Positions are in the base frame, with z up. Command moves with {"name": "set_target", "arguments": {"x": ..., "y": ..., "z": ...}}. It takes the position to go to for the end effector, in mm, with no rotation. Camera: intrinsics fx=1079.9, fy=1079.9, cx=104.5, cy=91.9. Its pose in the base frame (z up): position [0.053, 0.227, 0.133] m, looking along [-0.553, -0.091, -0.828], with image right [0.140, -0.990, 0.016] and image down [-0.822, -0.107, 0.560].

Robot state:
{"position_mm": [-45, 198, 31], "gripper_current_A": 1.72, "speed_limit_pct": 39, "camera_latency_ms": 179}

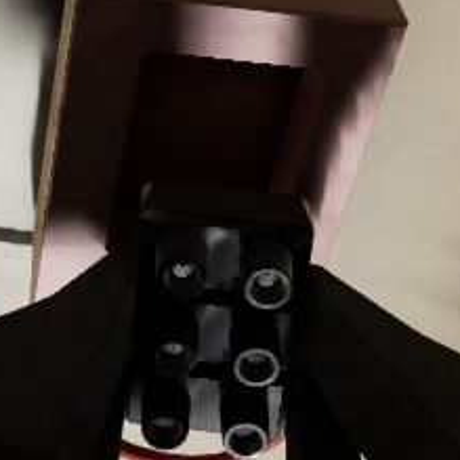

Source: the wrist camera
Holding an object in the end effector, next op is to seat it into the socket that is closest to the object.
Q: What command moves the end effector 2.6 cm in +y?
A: {"name": "set_target", "arguments": {"x": -45, "y": 224, "z": 31}}

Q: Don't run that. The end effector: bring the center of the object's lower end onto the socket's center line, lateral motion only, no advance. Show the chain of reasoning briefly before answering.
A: Now at [-45, 198, 31]
Move by [16, 3, 0]
x: -45 + 16 = -29
y: 198 + 3 = 201
z: 31 + 0 = 31
=> {"name": "set_target", "arguments": {"x": -29, "y": 201, "z": 31}}
